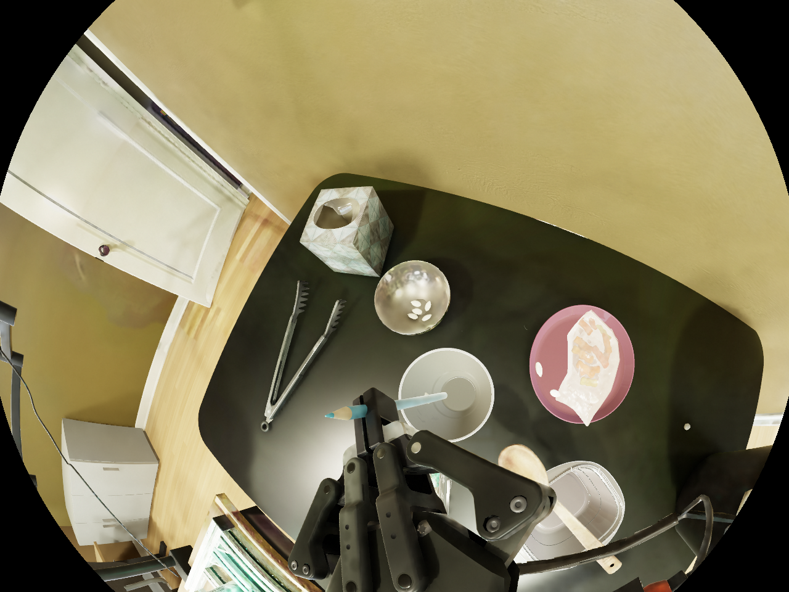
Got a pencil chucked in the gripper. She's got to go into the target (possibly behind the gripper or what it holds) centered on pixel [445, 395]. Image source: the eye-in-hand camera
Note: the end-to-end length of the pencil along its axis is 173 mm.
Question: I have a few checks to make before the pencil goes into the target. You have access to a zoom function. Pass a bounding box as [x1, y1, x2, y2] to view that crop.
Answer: [370, 300, 520, 450]
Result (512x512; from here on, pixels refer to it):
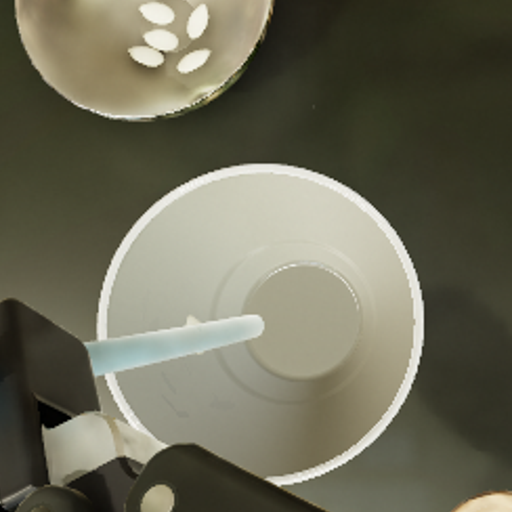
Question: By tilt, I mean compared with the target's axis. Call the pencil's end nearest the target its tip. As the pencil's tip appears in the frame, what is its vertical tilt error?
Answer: Tip tilted up
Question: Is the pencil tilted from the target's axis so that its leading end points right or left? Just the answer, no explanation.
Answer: right
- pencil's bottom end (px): [253, 325]
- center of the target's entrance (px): [256, 325]
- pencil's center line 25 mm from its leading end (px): [226, 332]
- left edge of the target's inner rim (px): [103, 328]
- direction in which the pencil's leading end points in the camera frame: [0.46, 0.26, 0.85]
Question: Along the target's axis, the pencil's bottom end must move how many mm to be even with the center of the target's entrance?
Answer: Hard to tell when looking along the axis: probably 0 to 21 mm. A side view would help.
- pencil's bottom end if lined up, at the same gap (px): [254, 325]
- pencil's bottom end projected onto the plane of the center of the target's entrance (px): [256, 325]
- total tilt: 10°
